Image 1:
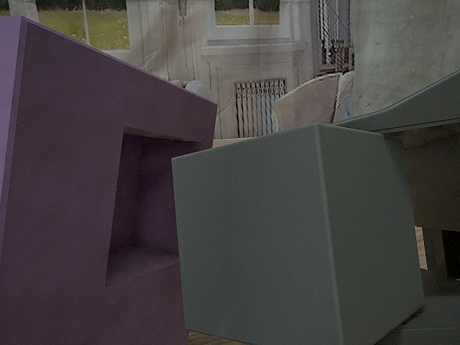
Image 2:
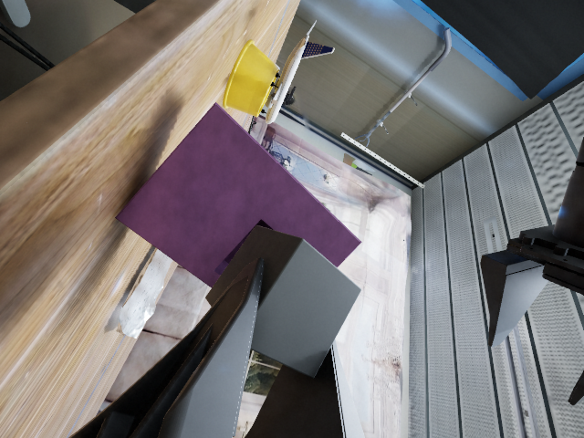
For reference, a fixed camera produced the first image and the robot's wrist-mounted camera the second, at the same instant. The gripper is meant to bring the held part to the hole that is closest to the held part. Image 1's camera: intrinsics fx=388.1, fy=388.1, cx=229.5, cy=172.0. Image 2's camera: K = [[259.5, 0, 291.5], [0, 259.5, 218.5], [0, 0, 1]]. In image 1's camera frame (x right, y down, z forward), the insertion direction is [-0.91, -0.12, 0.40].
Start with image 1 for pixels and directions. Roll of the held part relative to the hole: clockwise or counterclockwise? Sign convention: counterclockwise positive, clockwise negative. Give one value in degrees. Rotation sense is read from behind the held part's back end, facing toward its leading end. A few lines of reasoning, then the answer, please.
Across its leading end, its midline runs from (228, 159) to (242, 308)
Matched to the hole, that would run from (229, 159) to (240, 308)
So it's rolled about 2° counterclockwise
Answer: 2

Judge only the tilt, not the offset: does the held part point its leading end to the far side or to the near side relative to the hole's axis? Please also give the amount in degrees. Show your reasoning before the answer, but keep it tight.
If it were straight, the held part would be seen about 68° from end-on
It's seen about 47° from end-on
Its back end leans 68 - 47 = 21° to the near side, so its leading end points to the far side
Answer: Far side, 21 deg

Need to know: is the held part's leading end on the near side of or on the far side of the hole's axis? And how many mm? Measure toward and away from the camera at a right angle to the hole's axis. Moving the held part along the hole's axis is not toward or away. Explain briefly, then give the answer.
Image 1: leading end at (235, 232), hole at (160, 203)
Image 2: leading end at (262, 279), hole at (263, 266)
Let g be the gap along the axis, d the offset away from image 1's camera, and s the offset downward in image 1
s ≈ 5.3 mm
In image 1 it looks 27.4 mm out along the axis: 0.84 g + 0.55 d - 0.01 s = 27.4
In image 2 it looks -2.1 mm across the axis (right is positive): -0.84 d - 0.55 s = -2.1
Solving: g = 33.3 mm, d = -1.0 mm
Answer: Near side, 1.0 mm

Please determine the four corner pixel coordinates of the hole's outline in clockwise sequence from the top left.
(123, 125), (201, 142), (186, 259), (104, 287)

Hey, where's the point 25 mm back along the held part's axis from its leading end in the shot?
(294, 231)

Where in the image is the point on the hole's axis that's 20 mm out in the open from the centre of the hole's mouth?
(205, 212)

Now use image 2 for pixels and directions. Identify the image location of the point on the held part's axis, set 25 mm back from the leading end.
(280, 293)

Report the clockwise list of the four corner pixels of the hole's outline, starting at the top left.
(261, 218), (311, 262), (266, 310), (213, 270)

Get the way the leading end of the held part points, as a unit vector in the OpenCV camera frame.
[-0.53, -0.10, 0.84]

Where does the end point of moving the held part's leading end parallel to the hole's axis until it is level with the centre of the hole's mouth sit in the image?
(260, 260)

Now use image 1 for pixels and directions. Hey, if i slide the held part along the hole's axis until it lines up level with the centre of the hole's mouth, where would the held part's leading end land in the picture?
(156, 216)
